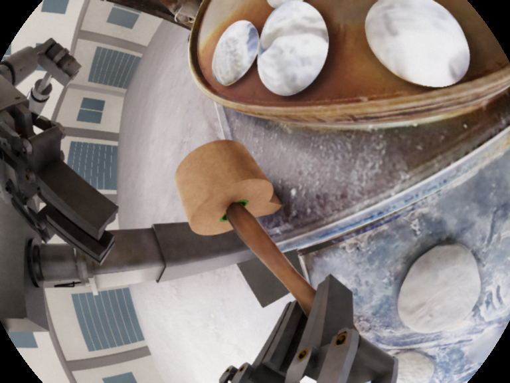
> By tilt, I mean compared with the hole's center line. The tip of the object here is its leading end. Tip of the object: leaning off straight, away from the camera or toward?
Toward
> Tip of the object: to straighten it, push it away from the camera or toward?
Away
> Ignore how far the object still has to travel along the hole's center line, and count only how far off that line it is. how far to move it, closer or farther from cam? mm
farther, 14.8 mm
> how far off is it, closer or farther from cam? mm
closer, 14.8 mm
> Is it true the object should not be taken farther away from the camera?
No
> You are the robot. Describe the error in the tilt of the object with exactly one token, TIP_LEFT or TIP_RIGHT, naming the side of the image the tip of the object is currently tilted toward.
TIP_LEFT
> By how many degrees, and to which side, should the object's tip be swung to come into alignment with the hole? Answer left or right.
10 degrees, right
